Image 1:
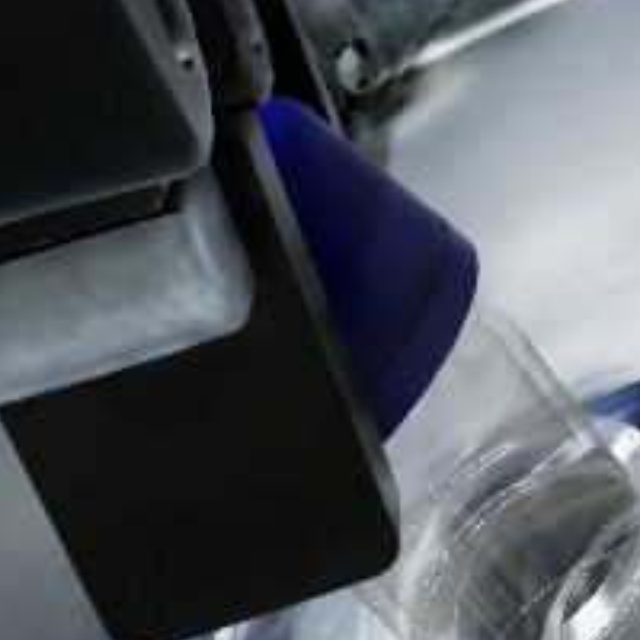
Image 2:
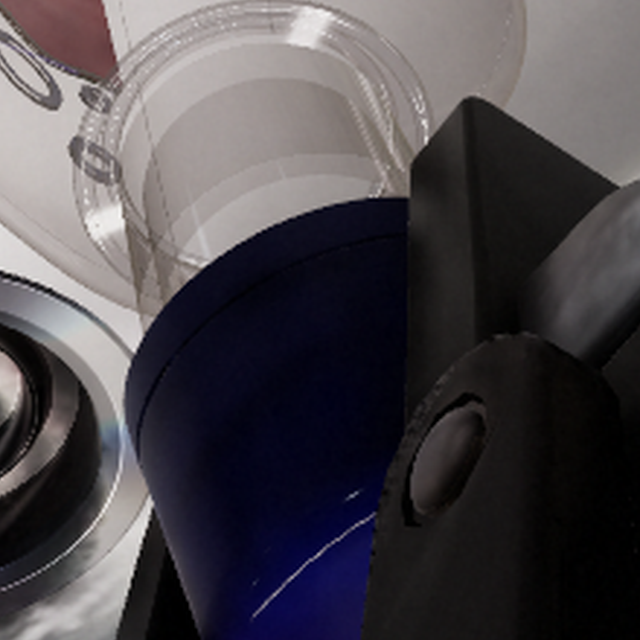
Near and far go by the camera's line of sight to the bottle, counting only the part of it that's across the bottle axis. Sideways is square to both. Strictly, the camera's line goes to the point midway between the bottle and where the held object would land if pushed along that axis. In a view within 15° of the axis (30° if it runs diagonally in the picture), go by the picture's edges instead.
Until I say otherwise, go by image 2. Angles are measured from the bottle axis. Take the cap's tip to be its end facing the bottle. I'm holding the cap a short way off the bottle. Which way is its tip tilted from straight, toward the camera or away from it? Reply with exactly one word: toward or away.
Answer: toward
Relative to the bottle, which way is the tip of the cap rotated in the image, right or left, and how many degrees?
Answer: Left, 5 degrees
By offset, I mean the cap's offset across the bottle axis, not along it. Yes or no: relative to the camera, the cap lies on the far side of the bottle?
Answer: Yes
